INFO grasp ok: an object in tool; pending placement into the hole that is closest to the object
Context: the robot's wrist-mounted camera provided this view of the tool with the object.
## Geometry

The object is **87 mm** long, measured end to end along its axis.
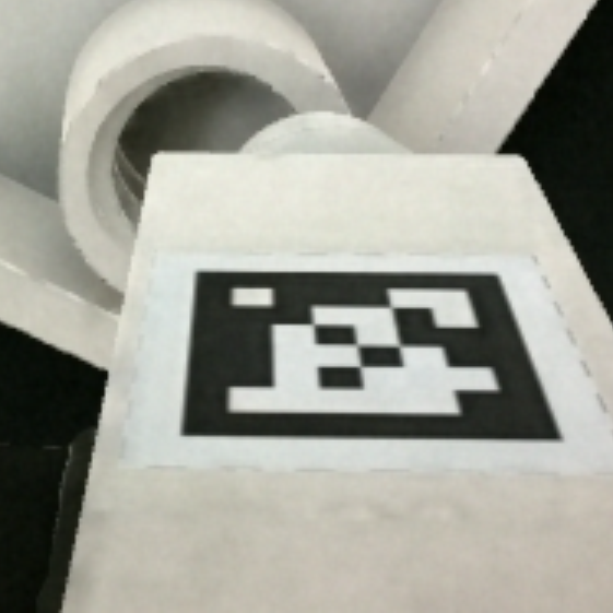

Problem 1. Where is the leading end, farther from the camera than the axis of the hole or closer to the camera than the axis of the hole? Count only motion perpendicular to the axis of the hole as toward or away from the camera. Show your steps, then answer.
Leading end at (318, 201), hole at (204, 174)
Gap along the axis ≈ 5.1 mm
Pushed straight in, it lands at (311, 183)
Its miss has a component of 38.0 px farther from the camera
Scale that way ≈ 8.84 px/mm
Offset = 38.0 / 8.84 = 4.3 mm
Answer: Farther

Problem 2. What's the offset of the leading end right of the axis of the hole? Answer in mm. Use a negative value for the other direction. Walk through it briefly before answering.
Leading end at (318, 201), hole at (204, 174)
Gap along the axis ≈ 5.1 mm
Pushed straight in, it lands at (311, 183)
Its miss has a component of 100.5 px right
Scale that way ≈ 9.51 px/mm
Offset = 100.5 / 9.51 = 10.6 mm
Answer: 10.6

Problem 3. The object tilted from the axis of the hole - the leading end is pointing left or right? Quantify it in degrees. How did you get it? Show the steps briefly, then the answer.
Leading end at (318, 201)
50 mm back along its center line: (353, 488)
If it were straight, that would be at (425, 477)
The difference has a component of 72.9 px left
At about 14.89 px/mm, that's 72.9 / 14.89 = 4.9 mm
Its rear end leans asin(4.9 / 50) = 6° that way, so its leading end points right
Answer: Right, 6°
